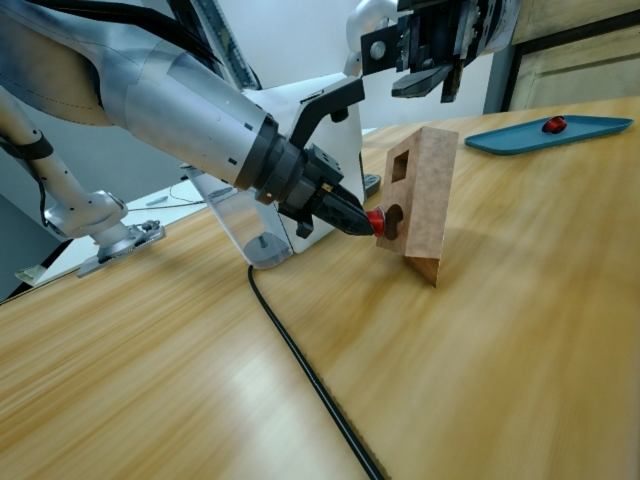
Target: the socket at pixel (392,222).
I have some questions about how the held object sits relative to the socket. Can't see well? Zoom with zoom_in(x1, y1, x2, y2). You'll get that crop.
zoom_in(320, 190, 420, 290)
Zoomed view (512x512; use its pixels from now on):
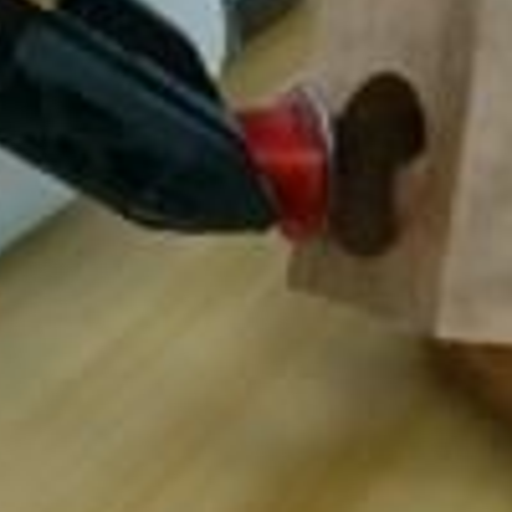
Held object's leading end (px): (300, 163)
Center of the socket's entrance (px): (371, 166)
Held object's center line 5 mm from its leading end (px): (280, 164)
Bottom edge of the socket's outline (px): (357, 260)
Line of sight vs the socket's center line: 61°
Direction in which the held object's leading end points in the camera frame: [0.99, -0.04, 0.13]
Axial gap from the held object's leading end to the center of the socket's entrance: 3.7 mm
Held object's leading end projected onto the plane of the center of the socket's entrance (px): (316, 165)
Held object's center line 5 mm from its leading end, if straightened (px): (280, 161)
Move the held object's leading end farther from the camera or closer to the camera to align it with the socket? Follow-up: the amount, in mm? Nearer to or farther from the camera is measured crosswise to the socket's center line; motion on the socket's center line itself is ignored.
24.5 mm closer
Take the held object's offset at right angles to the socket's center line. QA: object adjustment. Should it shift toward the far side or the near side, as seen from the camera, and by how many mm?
Near side, 24.5 mm
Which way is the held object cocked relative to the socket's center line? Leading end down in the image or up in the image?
Up
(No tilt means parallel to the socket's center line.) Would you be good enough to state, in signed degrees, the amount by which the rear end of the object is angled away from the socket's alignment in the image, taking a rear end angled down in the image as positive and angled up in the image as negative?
+7°
